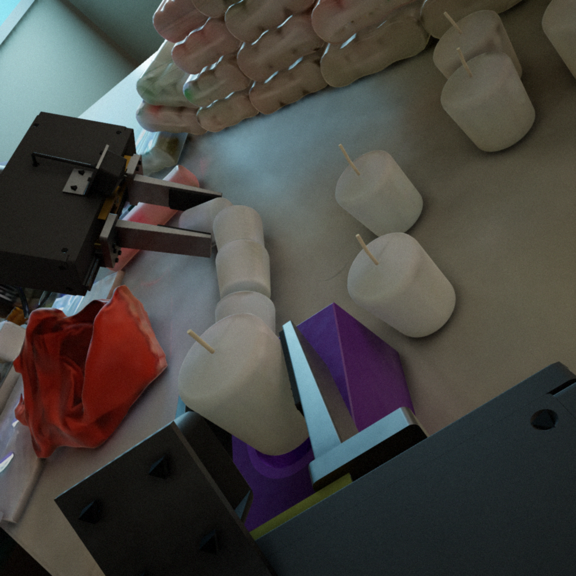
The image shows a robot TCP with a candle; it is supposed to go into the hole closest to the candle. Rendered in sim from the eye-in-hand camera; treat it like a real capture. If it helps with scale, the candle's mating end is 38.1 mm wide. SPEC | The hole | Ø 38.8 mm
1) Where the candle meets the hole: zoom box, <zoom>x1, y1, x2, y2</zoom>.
<zoom>60, 226, 410, 576</zoom>
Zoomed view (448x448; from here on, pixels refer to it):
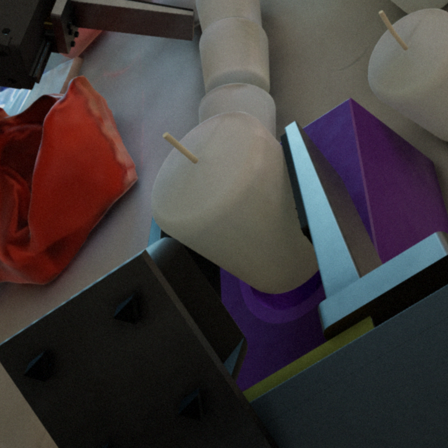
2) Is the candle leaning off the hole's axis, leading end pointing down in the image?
Yes
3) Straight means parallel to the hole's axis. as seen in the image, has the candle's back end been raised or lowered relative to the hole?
it's been raised.
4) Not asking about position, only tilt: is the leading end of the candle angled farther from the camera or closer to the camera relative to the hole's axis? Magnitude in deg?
Farther, 1°
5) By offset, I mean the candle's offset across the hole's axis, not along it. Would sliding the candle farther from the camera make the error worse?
No
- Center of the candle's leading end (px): (292, 242)
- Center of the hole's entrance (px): (292, 247)
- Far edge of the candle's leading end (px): (260, 225)
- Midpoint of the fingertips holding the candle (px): (248, 198)
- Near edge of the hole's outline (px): (331, 268)
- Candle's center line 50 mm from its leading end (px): (182, 149)
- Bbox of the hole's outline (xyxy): [247, 189, 340, 309]
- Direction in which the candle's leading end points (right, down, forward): [0.58, 0.61, 0.54]
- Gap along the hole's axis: 6.2 mm
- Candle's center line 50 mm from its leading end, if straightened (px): (164, 173)
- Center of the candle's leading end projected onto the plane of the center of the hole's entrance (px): (306, 249)
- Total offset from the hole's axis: 6.4 mm
